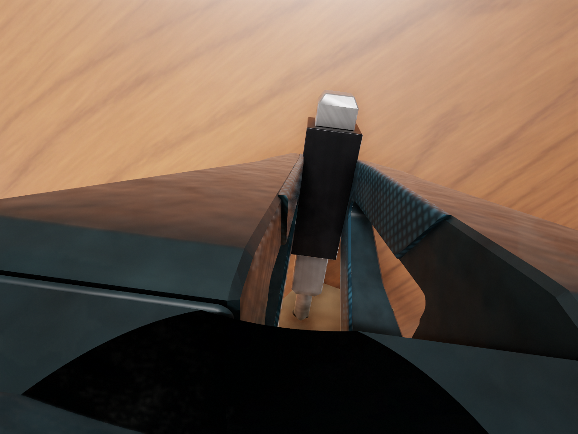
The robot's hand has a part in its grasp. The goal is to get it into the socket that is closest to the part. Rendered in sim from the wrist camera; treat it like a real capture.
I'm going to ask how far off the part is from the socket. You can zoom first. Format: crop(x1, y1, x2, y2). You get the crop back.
crop(210, 230, 340, 360)
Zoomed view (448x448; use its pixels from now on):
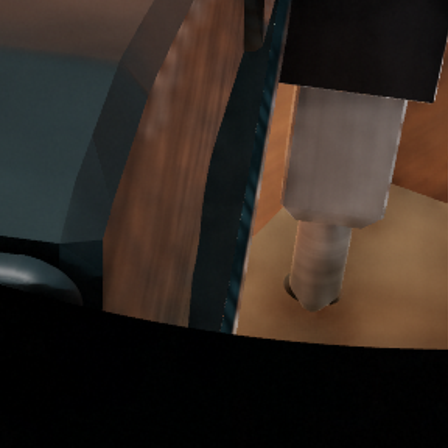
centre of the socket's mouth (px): (313, 287)
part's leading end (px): (311, 305)
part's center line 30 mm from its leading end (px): (351, 69)
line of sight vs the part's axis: 45°
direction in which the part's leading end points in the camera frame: [-0.11, 0.88, 0.47]
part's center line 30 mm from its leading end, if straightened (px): (359, 45)
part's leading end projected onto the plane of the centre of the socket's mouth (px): (308, 321)

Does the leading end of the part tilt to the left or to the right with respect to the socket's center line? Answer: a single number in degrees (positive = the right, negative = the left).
+1

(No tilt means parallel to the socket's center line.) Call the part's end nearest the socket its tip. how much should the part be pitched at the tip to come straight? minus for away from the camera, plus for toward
+10°

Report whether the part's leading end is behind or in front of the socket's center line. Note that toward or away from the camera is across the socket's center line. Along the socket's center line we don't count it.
in front

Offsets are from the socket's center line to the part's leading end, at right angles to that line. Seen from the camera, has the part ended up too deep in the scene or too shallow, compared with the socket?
Too shallow
